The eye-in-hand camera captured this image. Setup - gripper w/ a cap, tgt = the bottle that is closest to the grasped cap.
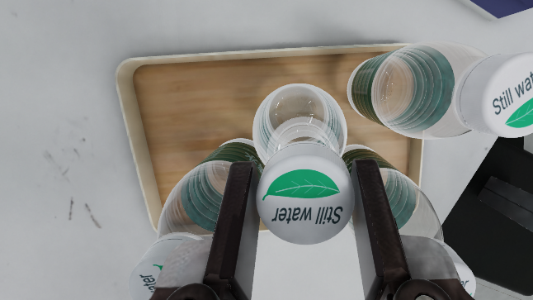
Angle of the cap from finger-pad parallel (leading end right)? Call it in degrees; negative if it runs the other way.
0
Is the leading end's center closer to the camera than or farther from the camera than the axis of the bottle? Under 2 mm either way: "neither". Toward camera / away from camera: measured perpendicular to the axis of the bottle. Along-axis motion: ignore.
farther
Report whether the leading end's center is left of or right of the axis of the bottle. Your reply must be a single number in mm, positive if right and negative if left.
-1.0
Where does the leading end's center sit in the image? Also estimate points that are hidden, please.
[305, 184]
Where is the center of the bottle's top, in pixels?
[305, 164]
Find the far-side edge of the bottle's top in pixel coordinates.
[310, 195]
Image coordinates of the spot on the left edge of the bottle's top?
[272, 169]
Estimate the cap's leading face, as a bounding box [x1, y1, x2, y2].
[261, 141, 349, 223]
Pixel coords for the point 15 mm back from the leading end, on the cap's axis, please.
[305, 202]
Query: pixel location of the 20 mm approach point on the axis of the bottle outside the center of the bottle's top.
[308, 183]
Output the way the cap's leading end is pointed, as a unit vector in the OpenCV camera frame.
[0.01, -0.29, 0.96]
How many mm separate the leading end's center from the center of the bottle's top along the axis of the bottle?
5.2 mm
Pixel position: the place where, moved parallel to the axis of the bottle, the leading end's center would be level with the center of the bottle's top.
[305, 179]
